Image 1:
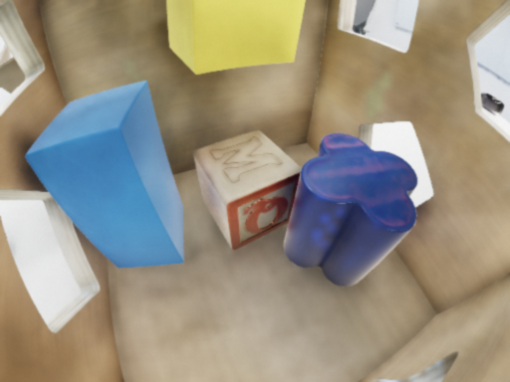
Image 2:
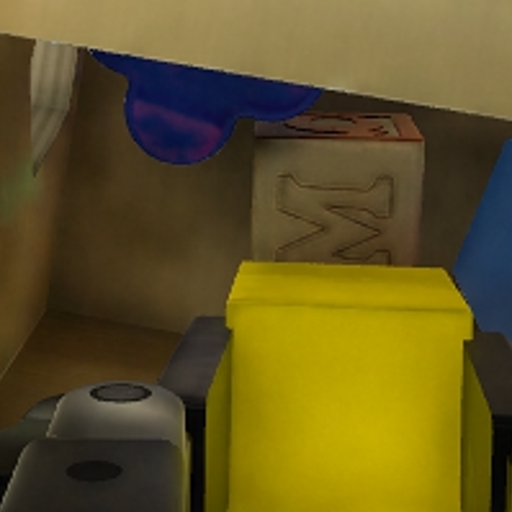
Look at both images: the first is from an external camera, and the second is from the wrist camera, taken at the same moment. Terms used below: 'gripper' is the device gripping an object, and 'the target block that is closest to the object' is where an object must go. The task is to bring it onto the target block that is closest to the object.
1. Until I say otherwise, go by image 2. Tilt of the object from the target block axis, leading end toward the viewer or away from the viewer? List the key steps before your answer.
Leading end at (339,364)
20 mm back along its center line: (343,404)
If it were straight, that would be at (345,420)
The difference has a component of 16.2 px toward the viewer
At about 7.29 px/mm, that's 16.2 / 7.29 = 2.2 mm
Its tail end leans asin(2.2 / 20) = 6° that way, so its leading end points away from the viewer
=> Away
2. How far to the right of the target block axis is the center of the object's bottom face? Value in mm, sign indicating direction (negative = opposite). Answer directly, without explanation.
-2.3
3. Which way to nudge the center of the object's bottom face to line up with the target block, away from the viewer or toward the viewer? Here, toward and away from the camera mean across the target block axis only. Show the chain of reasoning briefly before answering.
Image 2: leading end at (339,364), target block at (336,222)
Image 1: leading end at (226,51), target block at (245,158)
Let g be the gap along the axis, d the offset away from image 2's camera, and s the offset to the right in image 2
s ≈ -2.3 mm
In image 2 it looks 20.7 mm out along the axis: 0.25 g + 0.97 d + 0.02 s = 20.7
In image 1 it looks 34.1 mm out along the axis: 0.77 g + 0.51 d - 0.38 s = 34.1
Solving: g = 35.0 mm, d = 12.4 mm
=> Toward
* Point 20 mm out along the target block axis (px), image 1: (245,107)
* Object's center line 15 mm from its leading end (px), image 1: (228,6)
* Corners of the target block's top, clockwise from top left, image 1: (191,149), (259,127), (306,170), (226,205)
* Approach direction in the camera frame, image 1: [-0.02, 0.68, 0.74]
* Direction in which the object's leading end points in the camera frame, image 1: [-0.09, 0.61, 0.79]
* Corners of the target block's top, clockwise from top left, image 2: (252,135), (425,138), (419,309), (250,304)
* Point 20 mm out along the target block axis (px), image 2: (340,253)
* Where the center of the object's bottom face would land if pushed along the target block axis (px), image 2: (331,293)
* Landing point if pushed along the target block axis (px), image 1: (230,140)
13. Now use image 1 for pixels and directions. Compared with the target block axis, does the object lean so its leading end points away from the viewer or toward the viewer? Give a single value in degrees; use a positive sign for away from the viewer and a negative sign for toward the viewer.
5
